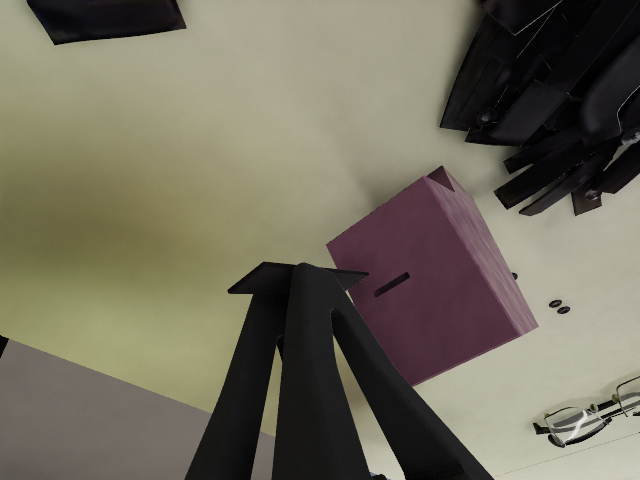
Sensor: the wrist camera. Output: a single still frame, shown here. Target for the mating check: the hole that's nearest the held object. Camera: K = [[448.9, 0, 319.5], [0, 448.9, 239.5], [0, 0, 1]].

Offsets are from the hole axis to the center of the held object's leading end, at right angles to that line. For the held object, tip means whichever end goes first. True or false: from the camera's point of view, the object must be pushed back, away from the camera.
False
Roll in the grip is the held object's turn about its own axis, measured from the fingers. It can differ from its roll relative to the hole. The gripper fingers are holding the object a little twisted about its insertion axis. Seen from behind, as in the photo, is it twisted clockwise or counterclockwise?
Counterclockwise
